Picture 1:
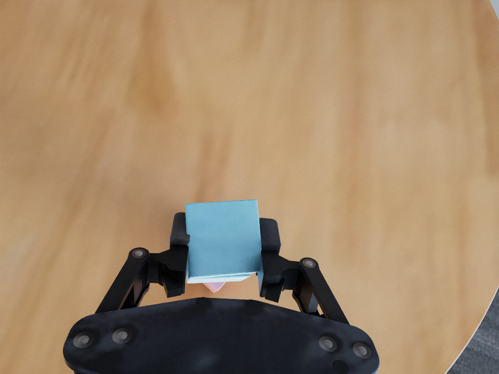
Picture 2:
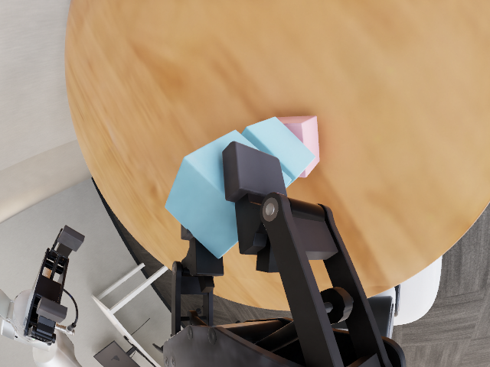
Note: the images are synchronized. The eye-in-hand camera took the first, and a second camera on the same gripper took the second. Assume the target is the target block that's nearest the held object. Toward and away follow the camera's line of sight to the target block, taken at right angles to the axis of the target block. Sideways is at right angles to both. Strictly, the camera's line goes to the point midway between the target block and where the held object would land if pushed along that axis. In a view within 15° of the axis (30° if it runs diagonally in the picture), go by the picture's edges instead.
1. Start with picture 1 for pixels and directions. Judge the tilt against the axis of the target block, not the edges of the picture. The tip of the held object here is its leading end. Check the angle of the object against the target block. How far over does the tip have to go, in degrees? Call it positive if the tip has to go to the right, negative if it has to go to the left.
-2.4°

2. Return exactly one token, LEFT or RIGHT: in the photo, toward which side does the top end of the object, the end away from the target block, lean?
LEFT

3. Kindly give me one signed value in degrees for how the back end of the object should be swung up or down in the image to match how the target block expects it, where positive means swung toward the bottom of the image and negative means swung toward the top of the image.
-3.7°

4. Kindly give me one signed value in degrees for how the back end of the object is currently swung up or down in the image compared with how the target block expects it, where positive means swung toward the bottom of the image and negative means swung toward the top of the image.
+3.7°

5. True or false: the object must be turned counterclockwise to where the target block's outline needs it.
False

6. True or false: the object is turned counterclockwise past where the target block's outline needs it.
True

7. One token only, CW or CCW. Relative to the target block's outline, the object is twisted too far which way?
CCW

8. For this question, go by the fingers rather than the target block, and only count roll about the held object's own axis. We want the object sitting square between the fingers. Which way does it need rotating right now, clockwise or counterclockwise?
It needs rotating clockwise, by 8.2°.

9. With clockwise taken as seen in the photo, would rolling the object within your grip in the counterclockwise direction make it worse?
Yes

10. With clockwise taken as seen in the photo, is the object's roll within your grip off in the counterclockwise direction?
Yes
